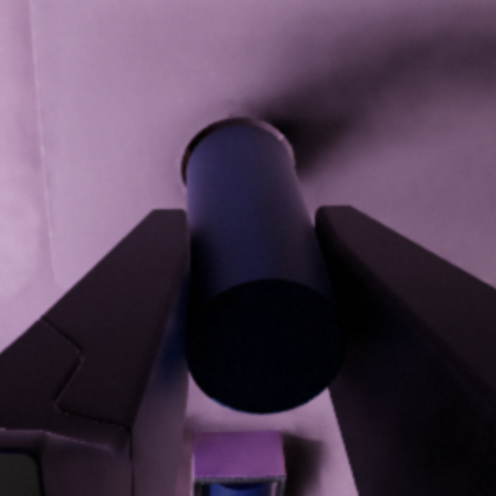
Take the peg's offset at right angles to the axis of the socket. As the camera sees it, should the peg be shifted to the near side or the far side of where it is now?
the far side

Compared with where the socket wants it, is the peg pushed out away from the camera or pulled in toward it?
Pulled in

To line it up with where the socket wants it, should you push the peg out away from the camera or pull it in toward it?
Push out

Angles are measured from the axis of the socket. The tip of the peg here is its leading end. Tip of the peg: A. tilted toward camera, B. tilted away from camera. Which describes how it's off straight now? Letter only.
B

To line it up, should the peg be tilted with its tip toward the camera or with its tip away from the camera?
Tilt it 10.3° with its tip toward the camera.
